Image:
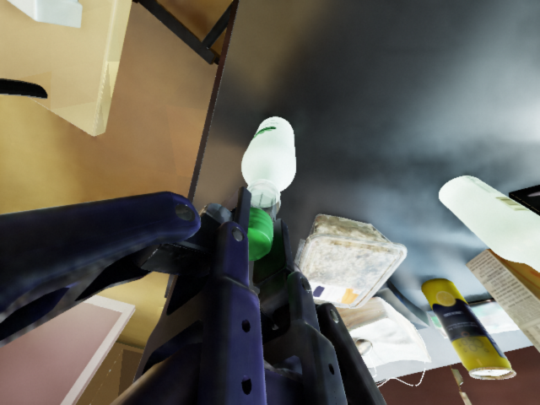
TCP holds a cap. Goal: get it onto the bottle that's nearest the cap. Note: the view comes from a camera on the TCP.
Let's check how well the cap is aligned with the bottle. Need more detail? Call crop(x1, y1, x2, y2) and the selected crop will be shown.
crop(190, 170, 290, 270)
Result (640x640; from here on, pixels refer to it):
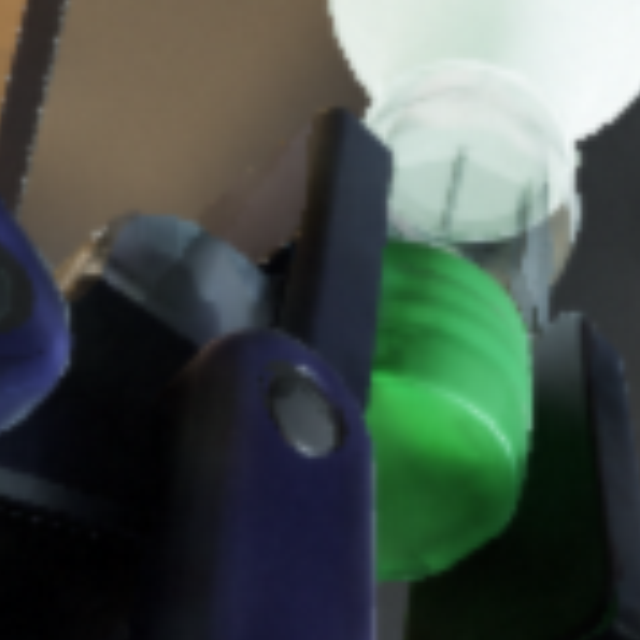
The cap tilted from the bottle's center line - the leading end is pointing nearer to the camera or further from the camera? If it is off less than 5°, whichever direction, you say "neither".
neither
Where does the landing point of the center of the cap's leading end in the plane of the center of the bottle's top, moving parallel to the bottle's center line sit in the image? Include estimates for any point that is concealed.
(396, 314)
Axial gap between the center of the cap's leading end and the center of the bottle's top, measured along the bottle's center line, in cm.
0.41 cm
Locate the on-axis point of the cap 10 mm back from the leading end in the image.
(377, 421)
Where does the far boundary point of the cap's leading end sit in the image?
(367, 442)
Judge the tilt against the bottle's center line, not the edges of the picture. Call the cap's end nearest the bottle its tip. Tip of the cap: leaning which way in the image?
Left
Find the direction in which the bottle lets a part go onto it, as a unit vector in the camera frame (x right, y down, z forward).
[0.09, -0.59, 0.80]
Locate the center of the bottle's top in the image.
(433, 317)
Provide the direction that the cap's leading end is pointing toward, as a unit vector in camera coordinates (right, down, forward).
[0.01, -0.56, 0.83]
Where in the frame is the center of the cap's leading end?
(388, 344)
